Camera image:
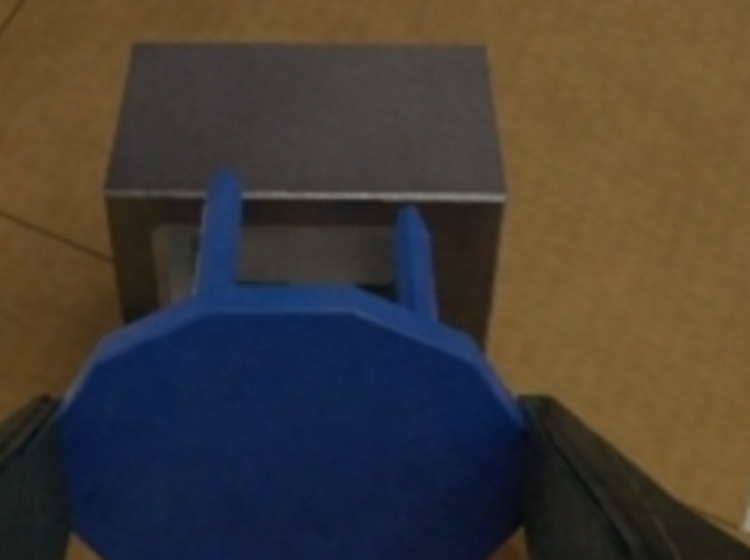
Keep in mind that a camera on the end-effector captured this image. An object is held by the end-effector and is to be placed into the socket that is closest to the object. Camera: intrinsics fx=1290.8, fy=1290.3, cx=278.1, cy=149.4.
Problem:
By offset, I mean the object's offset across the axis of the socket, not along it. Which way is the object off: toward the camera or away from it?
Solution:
Toward the camera, 14.4 mm.
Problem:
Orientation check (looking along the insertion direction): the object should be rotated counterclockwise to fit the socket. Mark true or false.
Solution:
True
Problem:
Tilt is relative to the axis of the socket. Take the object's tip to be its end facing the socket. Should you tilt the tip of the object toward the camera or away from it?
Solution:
toward
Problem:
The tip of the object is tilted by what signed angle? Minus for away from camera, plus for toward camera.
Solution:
-5°
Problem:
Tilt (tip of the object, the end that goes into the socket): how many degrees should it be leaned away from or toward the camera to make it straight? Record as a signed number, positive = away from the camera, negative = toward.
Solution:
-5°
